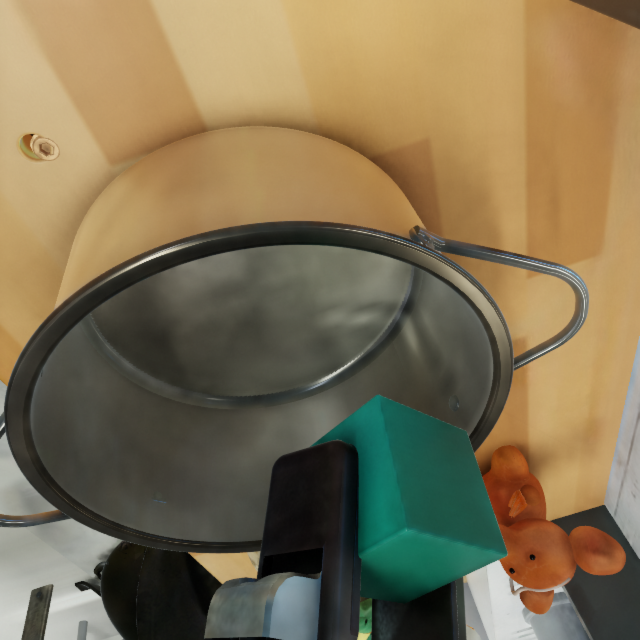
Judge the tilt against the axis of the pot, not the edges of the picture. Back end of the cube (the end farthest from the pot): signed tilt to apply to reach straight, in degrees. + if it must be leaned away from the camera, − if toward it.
-3°
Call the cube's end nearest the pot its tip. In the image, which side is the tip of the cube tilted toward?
Right
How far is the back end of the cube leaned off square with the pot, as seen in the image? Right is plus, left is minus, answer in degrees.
-5°
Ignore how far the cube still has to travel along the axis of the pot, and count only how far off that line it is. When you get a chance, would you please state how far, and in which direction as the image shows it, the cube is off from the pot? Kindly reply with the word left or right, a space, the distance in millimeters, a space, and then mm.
right 24 mm
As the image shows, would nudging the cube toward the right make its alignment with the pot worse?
Yes
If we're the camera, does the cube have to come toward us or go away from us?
away from us
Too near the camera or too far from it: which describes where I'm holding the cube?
Too near the camera.
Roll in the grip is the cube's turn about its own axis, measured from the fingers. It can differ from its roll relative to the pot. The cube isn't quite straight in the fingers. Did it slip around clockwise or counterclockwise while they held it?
It slipped around counterclockwise, 8 degrees.
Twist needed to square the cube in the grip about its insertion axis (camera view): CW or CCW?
CW
